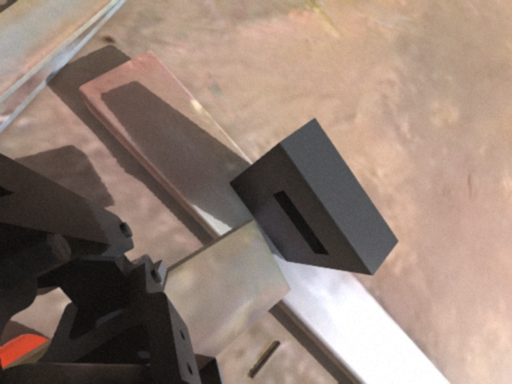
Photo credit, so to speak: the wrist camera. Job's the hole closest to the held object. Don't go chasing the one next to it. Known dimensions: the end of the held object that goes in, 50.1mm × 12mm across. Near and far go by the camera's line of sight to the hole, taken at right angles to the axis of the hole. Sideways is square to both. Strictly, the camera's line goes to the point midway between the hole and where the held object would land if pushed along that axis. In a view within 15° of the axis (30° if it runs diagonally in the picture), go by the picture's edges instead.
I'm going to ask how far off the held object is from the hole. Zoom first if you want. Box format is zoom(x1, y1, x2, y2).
zoom(170, 154, 400, 384)
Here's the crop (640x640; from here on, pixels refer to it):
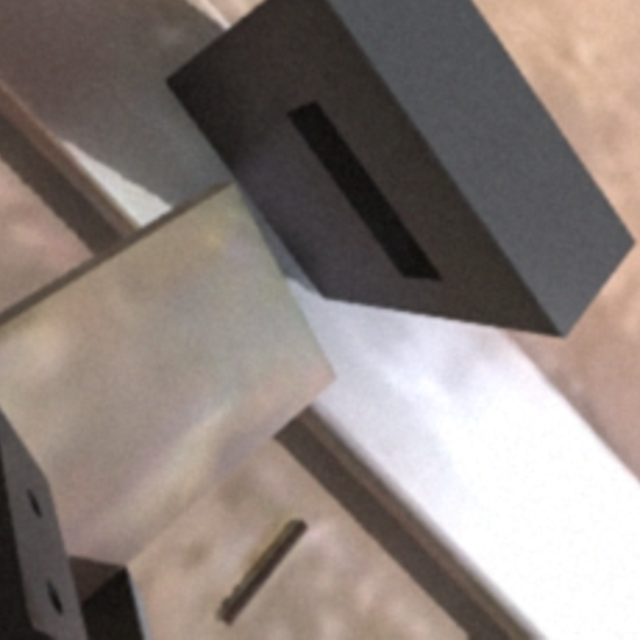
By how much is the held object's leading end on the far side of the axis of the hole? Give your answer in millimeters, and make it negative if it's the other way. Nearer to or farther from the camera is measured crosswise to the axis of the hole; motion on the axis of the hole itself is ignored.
-6.6
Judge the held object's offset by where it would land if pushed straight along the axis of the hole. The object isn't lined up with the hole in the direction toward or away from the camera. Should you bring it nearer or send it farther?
Farther
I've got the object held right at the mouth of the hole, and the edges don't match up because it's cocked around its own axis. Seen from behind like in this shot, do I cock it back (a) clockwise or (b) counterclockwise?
b
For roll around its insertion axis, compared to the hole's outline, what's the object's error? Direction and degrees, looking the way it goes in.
Clockwise 3°
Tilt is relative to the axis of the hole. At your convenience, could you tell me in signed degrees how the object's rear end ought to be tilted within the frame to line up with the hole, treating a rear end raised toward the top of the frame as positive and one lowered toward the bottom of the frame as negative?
-6°
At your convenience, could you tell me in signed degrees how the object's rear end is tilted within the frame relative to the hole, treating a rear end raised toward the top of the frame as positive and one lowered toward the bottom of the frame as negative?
+6°
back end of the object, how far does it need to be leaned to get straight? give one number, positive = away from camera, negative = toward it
+6°
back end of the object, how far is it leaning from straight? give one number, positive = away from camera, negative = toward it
-6°
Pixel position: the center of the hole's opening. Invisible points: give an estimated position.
[362, 193]
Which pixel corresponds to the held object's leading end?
[273, 279]
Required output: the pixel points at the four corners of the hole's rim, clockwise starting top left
[285, 112], [316, 100], [444, 280], [402, 277]
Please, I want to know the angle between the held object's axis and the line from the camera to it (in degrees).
67°
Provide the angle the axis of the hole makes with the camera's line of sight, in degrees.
63°
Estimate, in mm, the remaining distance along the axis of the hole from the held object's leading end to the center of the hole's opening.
34.7 mm
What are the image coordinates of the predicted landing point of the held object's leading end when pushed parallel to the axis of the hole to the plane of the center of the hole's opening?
[371, 186]
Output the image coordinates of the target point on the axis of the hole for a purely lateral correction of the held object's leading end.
[266, 284]
